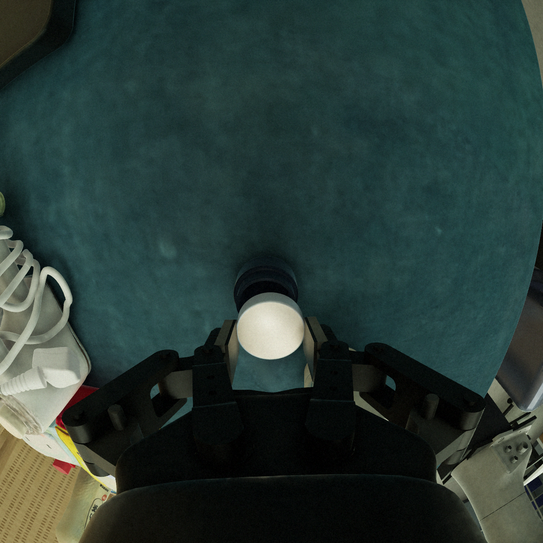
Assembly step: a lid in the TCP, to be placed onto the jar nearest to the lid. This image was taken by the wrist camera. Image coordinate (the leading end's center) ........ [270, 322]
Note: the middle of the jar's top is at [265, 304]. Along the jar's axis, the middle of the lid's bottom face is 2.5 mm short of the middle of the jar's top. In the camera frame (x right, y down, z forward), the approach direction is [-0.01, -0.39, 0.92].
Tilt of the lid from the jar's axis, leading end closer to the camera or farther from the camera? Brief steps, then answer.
Leading end at [270, 322]
10 mm back along its center line: [270, 330]
If it were straight, that would be at [270, 331]
The difference has a component of 1.0 px closer to the camera
At about 1.4 px/mm, that's 1.0 / 1.4 = 0.7 mm
Its back end leans asin(0.7 / 10) = 4° that way, so its leading end points farther from the camera
Final answer: farther
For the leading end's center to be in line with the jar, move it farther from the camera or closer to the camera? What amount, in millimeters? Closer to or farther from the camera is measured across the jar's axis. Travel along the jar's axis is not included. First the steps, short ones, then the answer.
Leading end at [270, 322], jar at [265, 304]
Gap along the axis ≈ 2.5 mm
Pushed straight on, it lands at [270, 319]
Its miss has a component of 15.0 px farther from the camera
Scale that way ≈ 1.39 px/mm
Offset = 15.0 / 1.39 = 10.8 mm
Final answer: closer, 10.8 mm
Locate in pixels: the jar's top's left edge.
[235, 304]
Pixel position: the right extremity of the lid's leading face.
[302, 321]
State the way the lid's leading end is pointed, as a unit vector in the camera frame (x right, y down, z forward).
[-0.02, -0.32, 0.95]
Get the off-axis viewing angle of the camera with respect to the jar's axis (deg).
30°
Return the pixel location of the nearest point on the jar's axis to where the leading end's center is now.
[265, 307]
